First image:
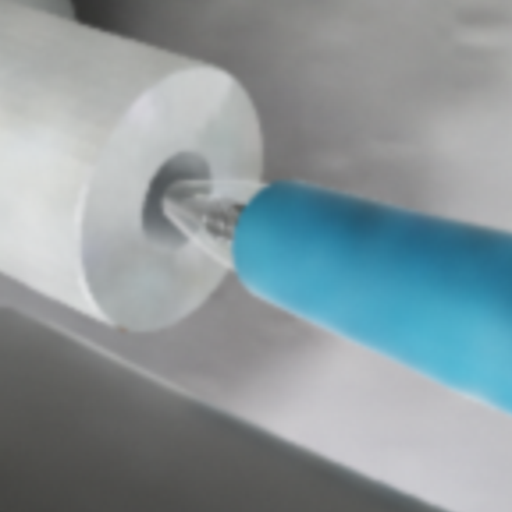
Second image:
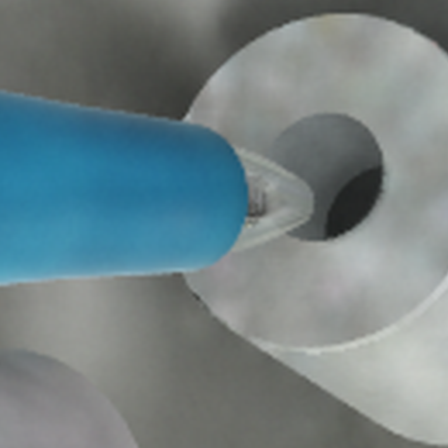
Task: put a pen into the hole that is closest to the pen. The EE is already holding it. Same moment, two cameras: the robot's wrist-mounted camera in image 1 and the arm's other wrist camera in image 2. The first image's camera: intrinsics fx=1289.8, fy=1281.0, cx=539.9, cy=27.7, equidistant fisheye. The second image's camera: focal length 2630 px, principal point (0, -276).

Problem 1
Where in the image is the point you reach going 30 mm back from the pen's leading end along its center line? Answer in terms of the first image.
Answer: (419, 289)
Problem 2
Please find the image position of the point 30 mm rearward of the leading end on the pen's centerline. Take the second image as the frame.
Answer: (54, 190)
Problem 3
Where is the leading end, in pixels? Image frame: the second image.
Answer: (292, 201)
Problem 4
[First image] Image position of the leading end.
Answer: (178, 200)
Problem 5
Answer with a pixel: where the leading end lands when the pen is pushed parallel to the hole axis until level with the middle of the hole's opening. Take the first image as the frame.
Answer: (161, 193)
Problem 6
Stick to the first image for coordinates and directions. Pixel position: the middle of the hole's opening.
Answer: (177, 201)
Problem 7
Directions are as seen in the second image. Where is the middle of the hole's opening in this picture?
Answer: (321, 176)
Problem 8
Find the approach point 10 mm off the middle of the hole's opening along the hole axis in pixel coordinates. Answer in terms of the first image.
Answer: (265, 235)
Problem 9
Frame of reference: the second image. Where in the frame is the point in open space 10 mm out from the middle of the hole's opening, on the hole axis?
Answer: (265, 131)
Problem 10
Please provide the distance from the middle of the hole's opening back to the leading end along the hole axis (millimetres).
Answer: 2 mm
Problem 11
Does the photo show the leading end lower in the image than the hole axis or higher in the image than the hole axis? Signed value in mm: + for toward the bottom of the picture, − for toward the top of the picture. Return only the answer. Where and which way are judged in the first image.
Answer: 0
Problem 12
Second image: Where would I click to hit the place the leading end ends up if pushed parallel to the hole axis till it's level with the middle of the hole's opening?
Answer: (304, 210)
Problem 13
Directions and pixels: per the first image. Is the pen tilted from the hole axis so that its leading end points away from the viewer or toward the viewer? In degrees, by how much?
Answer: away, 17°
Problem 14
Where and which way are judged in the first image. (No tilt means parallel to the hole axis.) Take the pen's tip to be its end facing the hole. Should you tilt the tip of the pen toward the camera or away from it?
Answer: toward
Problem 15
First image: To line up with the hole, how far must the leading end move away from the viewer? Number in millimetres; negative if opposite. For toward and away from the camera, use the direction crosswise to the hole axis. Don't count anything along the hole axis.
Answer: 3
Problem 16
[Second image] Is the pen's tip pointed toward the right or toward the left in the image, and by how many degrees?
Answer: Toward the right, 8°
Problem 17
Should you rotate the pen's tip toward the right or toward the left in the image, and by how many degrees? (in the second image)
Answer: Toward the left, 8°
